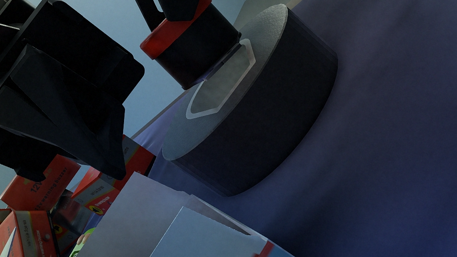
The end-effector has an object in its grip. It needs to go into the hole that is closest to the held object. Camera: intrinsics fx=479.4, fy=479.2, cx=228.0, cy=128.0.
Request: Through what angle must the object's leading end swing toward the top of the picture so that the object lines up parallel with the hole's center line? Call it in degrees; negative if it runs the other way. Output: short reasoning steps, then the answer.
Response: Leading end at (214, 61)
30 mm back along its center line: (179, 26)
If it were straight, that would be at (175, 31)
The difference has a component of 6.4 px toward the top of the picture
At about 1.67 px/mm, that's 6.4 / 1.67 = 3.8 mm
Its rear end leans asin(3.8 / 30) = 7° that way, so its leading end points toward the bottom of the picture
=> 7
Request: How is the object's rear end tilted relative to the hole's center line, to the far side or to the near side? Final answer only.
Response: far side
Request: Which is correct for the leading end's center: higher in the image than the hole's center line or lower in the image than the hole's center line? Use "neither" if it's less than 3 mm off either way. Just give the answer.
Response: higher
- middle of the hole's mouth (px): (220, 79)
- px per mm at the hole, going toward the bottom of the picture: 1.6
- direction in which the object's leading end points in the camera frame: [0.69, 0.68, 0.26]
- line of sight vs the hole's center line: 76°
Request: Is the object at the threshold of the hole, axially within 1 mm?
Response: no
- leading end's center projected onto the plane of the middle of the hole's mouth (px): (226, 71)
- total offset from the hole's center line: 6.5 mm
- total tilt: 8°
